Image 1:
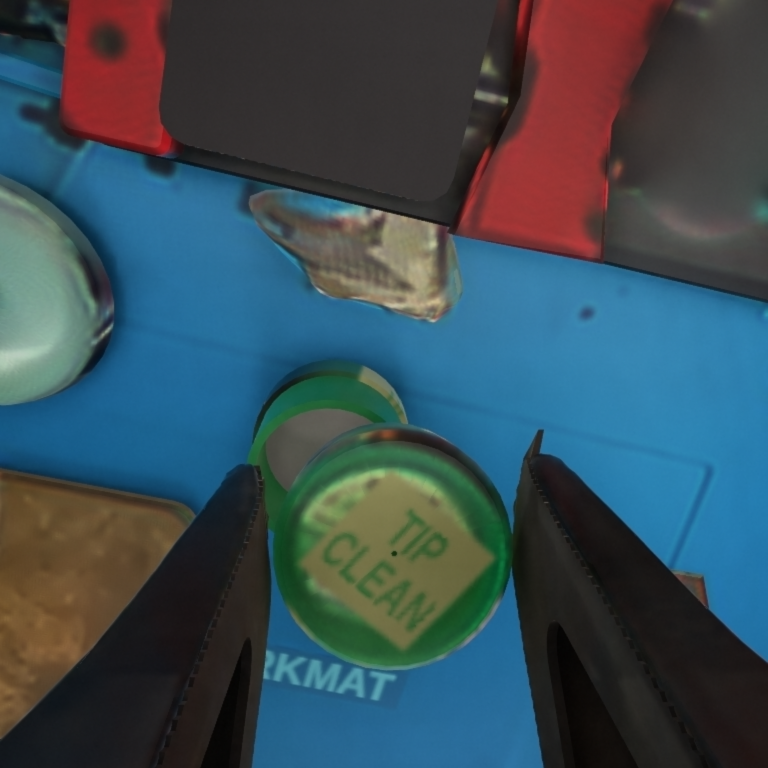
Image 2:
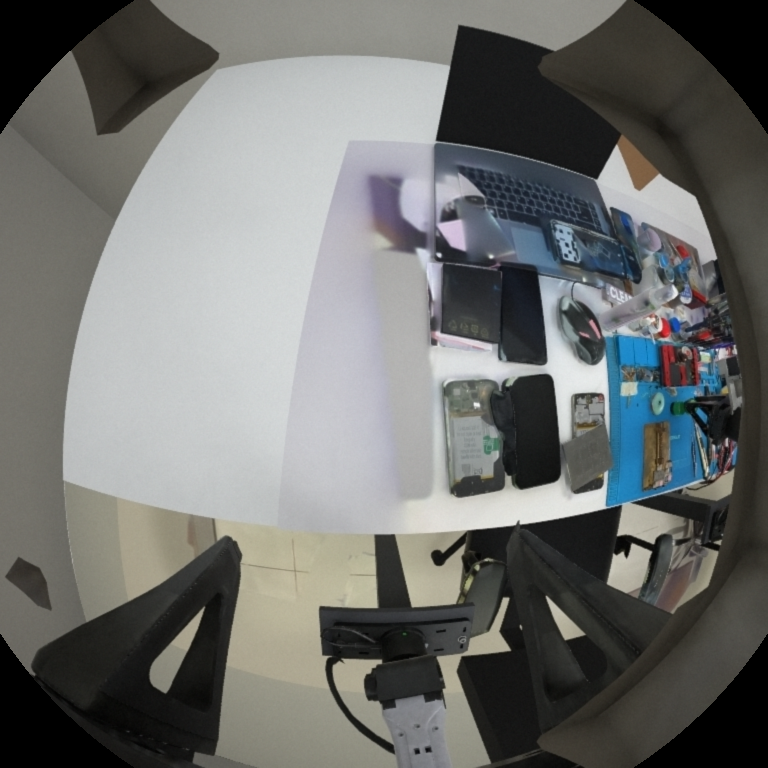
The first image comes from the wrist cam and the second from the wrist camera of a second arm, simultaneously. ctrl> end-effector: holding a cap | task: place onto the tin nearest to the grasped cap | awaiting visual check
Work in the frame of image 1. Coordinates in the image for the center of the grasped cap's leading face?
(388, 524)
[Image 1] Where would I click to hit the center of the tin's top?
(328, 478)
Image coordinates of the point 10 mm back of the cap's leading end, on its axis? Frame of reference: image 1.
(391, 540)
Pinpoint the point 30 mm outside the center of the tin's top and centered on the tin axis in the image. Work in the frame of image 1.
(318, 588)
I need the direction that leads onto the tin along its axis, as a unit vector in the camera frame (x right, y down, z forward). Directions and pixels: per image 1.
[-0.04, -0.28, 0.96]
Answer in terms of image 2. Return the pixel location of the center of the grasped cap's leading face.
(688, 407)
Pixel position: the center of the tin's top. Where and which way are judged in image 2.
(682, 408)
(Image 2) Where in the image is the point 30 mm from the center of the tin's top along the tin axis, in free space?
(693, 407)
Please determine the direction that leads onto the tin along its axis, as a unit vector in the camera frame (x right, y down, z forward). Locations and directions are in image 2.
[-0.04, 0.11, 0.99]
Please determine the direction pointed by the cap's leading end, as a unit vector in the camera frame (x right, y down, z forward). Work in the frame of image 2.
[0.04, 0.38, 0.92]
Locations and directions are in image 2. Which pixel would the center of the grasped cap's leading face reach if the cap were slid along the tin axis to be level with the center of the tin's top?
(684, 408)
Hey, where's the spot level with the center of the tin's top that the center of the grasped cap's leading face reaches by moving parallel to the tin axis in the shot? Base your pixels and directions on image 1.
(385, 495)
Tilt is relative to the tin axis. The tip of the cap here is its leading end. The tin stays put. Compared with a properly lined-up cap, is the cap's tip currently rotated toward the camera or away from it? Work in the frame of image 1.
The tip is rotated 17° away from the camera.
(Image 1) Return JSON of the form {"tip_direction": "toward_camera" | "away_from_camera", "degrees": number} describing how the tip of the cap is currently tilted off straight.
{"tip_direction": "away_from_camera", "degrees": 17}
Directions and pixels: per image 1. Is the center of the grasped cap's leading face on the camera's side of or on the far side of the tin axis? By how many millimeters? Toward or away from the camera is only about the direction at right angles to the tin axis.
2.9 mm to the far side
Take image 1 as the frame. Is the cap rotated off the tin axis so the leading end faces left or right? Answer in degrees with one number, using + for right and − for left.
0
